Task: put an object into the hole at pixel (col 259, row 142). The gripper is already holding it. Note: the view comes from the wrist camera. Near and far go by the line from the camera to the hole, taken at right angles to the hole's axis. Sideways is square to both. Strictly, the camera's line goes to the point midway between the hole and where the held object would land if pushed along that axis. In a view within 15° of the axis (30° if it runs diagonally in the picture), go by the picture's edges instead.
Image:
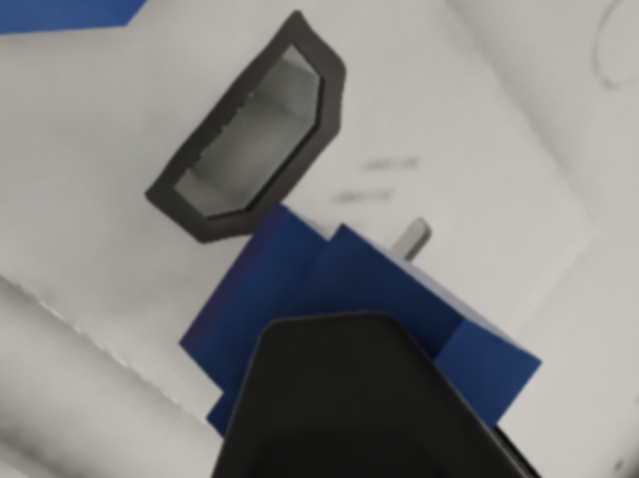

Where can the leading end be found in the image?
[253, 286]
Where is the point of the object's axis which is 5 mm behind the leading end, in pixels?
[281, 312]
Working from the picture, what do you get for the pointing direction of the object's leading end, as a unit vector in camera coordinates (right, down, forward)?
[-0.46, -0.46, 0.75]
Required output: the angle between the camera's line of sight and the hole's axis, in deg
42
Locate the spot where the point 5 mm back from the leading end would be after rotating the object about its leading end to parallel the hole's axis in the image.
[284, 308]
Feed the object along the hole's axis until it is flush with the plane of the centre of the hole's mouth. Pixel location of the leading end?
[203, 249]
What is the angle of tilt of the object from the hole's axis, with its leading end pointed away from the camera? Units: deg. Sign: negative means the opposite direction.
1
